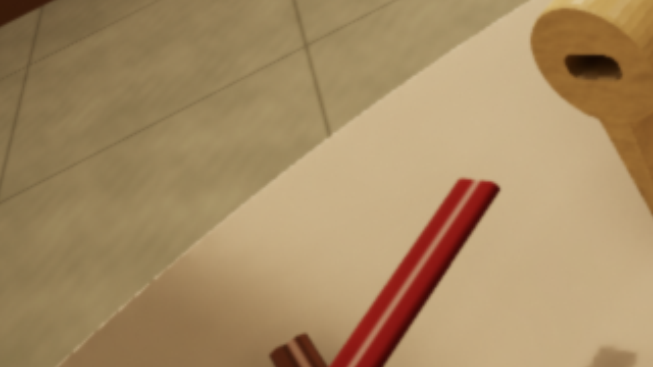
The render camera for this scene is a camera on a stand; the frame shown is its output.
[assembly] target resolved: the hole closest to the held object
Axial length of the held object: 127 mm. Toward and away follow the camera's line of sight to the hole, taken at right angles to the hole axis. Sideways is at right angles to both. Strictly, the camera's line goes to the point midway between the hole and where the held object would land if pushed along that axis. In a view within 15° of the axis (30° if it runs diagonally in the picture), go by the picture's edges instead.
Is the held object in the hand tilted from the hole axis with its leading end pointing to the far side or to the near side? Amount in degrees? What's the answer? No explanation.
Near side, 4°
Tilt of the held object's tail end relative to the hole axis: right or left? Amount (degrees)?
Right, 5°
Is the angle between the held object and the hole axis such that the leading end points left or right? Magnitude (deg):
Left, 5°
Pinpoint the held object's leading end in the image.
(479, 184)
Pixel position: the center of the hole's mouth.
(592, 67)
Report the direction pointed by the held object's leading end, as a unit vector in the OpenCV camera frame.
[0.47, -0.70, 0.54]
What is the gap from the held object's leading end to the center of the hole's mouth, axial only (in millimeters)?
23.5 mm
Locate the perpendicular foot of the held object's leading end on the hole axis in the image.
(488, 197)
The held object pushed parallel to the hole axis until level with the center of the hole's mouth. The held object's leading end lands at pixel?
(585, 55)
